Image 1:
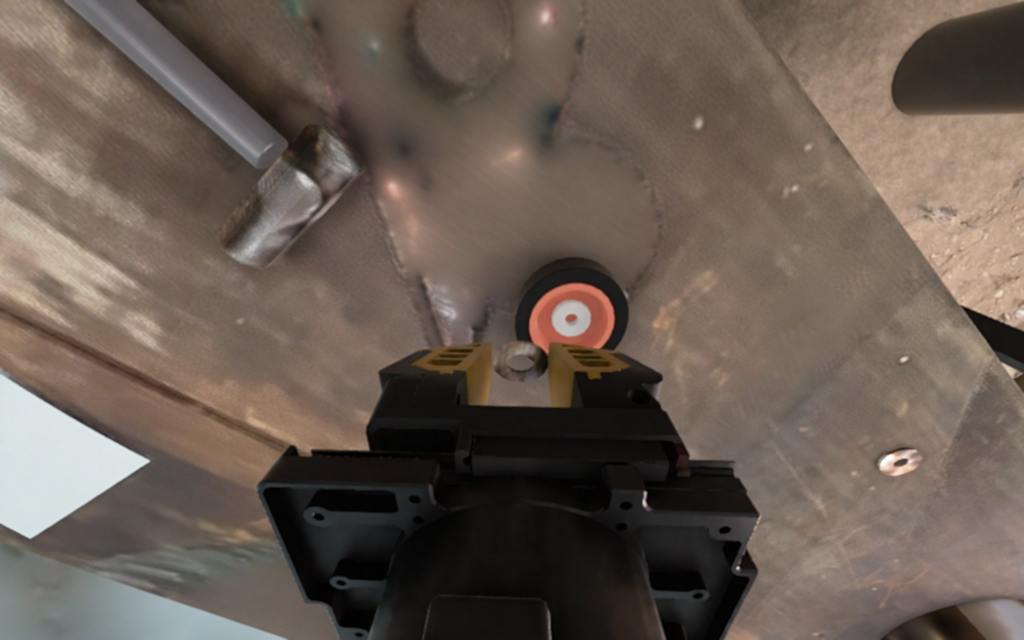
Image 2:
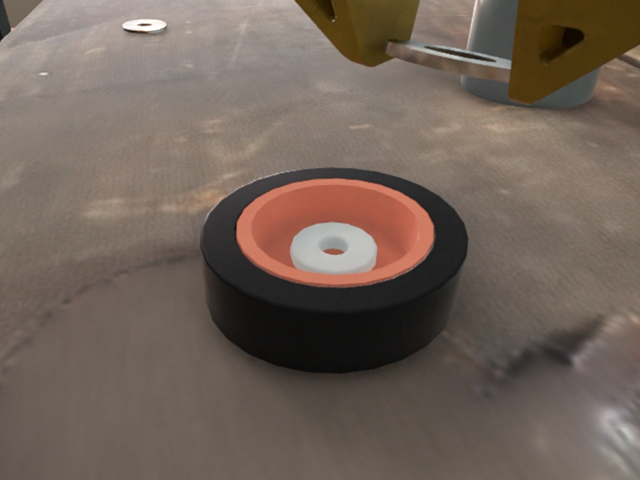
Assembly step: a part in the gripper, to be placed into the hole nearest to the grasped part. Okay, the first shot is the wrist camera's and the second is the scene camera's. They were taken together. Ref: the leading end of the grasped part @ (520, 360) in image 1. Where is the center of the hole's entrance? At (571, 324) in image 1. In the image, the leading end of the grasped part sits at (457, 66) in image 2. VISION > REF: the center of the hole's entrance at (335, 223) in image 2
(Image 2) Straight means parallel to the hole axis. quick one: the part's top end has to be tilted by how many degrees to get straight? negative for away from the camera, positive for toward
+10.4°
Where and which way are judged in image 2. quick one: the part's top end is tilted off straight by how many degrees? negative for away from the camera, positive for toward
-10.4°
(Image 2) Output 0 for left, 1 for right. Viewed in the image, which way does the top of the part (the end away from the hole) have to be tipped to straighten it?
0
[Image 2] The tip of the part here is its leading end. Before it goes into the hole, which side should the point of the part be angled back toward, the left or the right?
It should be angled back toward the right.
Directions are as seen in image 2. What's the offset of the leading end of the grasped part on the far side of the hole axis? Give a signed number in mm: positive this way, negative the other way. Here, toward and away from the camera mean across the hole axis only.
-22.7
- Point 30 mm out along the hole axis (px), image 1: (578, 352)
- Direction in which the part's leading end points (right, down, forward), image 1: [0.03, -0.65, 0.76]
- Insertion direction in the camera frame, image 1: [0.03, -0.47, 0.88]
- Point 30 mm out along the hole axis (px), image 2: (342, 117)
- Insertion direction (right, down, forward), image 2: [-0.04, 0.82, 0.57]
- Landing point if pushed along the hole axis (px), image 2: (417, 287)
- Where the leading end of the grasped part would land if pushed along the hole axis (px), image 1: (521, 312)
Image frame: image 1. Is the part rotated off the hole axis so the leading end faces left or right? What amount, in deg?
Right, 1.7°
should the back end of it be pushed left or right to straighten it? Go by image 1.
right
